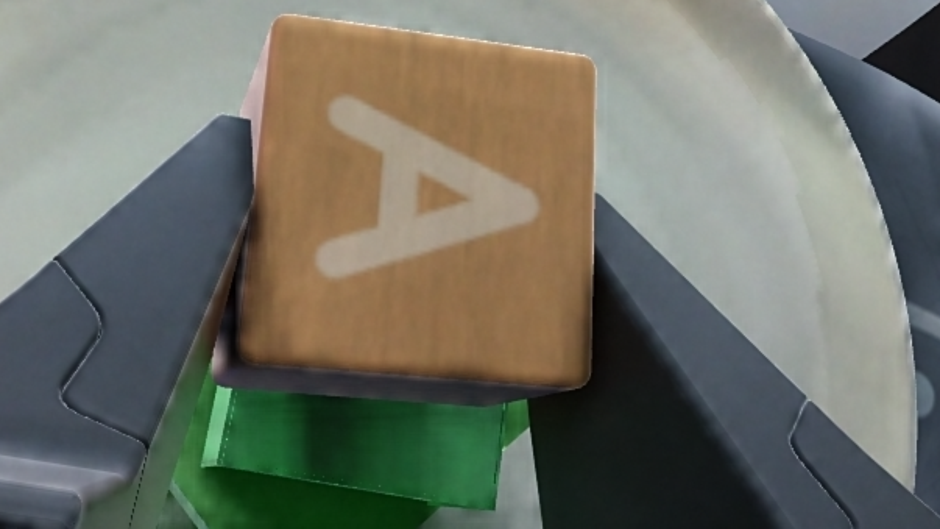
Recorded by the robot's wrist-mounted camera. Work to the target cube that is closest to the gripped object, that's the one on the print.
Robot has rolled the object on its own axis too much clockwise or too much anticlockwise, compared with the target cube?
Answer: anticlockwise

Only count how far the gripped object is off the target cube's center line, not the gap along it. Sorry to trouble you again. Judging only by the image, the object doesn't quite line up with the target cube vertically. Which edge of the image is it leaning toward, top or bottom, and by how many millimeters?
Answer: Top, 8.0 mm

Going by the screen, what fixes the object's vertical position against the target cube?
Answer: Bring it lower

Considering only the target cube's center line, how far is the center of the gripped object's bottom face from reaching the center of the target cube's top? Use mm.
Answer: Hard to tell from nearly end-on: about 7 to 23 mm. A side view would settle it.

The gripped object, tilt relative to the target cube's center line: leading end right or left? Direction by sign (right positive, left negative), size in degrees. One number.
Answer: -0.1

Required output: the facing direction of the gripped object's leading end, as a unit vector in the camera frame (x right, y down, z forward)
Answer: [-0.25, 0.29, 0.92]

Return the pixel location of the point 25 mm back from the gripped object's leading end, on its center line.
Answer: (421, 205)

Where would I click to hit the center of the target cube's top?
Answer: (382, 343)

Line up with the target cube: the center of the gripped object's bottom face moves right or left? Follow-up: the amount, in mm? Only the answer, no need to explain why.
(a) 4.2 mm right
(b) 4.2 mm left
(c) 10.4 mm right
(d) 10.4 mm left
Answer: a

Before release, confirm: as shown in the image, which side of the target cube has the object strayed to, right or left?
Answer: Left

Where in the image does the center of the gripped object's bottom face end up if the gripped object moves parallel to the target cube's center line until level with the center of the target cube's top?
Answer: (346, 270)

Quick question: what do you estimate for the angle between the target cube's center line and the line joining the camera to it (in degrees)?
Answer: 12.8 deg

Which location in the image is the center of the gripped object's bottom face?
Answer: (365, 254)

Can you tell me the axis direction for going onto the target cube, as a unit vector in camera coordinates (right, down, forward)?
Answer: [-0.25, 0.29, 0.93]

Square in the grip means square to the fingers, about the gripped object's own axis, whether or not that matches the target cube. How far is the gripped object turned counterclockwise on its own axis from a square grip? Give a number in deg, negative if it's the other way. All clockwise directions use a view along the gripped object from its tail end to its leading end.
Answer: +5.3

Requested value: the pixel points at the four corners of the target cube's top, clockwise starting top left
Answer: (272, 180), (532, 235), (496, 512), (214, 465)
